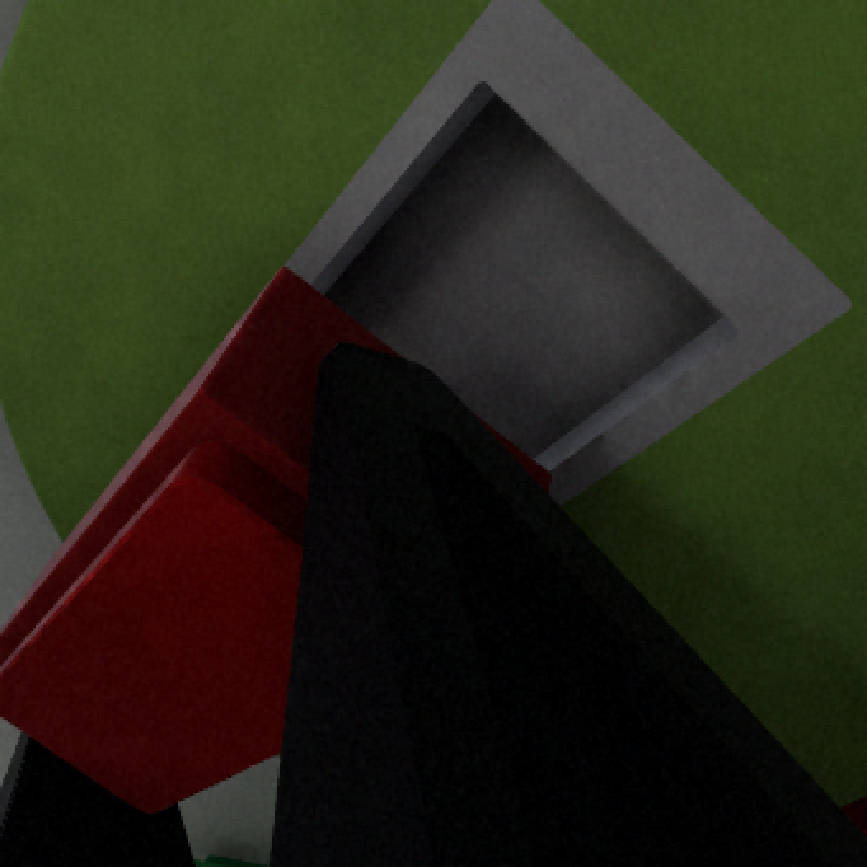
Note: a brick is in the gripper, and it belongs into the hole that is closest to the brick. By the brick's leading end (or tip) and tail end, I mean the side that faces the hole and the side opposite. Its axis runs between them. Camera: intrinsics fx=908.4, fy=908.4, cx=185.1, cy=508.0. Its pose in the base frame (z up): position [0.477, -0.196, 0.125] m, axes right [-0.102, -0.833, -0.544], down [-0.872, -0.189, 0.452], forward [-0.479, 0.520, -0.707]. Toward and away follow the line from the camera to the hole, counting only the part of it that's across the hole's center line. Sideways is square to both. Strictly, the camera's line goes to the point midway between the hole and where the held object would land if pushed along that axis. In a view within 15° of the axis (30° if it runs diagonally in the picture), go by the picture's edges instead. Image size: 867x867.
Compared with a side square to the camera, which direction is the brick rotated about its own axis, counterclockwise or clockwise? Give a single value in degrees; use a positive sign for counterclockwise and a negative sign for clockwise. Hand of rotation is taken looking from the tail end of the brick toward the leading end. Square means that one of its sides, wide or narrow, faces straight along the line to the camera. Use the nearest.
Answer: -13
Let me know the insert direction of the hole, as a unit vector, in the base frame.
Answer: [0.00, 0.00, -1.00]
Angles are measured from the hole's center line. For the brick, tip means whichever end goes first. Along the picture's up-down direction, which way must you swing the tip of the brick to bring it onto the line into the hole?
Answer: Downward
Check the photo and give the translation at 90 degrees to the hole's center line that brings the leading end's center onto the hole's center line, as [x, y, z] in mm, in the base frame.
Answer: [10.5, -11.4, 0.0]
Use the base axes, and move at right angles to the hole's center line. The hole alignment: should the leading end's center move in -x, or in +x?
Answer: +x
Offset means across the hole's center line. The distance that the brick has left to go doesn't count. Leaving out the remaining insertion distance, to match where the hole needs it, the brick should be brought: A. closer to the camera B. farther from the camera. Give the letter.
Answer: A
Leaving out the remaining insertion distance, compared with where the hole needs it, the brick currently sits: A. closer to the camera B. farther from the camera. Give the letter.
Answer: B
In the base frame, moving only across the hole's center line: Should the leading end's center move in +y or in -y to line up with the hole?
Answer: -y
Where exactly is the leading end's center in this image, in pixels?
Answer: (247,527)
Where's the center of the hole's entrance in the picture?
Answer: (382,416)
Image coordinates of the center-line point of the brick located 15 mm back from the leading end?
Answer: (197,623)
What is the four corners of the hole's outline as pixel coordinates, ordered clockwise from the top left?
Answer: (481,78), (741,332), (317,638), (157,470)
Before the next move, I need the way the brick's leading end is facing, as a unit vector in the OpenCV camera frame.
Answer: [0.40, -0.67, 0.63]
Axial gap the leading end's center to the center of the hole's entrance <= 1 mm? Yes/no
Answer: No
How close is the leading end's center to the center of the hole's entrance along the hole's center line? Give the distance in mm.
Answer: 13 mm
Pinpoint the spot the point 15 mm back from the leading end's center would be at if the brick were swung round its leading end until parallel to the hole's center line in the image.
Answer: (176,594)
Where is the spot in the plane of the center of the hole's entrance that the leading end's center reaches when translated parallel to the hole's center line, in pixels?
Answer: (297,480)
